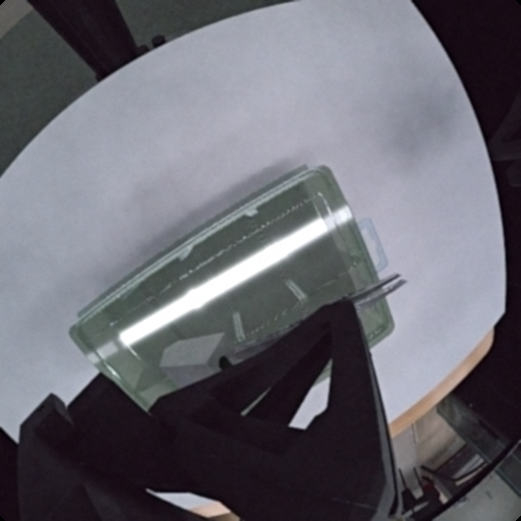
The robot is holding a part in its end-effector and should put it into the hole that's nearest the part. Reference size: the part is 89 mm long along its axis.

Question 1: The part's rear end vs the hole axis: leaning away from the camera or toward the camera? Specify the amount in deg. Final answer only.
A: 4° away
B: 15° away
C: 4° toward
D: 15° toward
B
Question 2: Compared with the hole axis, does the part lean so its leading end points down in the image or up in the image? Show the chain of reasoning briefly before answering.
Leading end at (228, 358)
50 mm back along its center line: (326, 316)
If it were straight, that would be at (328, 341)
The difference has a component of 27.0 px up in the image
At about 2.43 px/mm, that's 27.0 / 2.43 = 11.1 mm
Its rear end leans asin(11.1 / 50) = 13° that way, so its leading end points down in the image
Answer: down
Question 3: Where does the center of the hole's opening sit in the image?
(226, 366)
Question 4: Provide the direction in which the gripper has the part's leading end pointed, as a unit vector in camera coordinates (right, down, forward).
[-0.88, 0.45, 0.17]
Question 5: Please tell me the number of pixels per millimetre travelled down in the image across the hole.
2.0
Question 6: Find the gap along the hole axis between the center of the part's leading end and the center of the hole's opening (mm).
3.1 mm
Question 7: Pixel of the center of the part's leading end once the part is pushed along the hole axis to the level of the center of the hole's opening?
(224, 358)
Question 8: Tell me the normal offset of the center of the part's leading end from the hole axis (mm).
3.9 mm
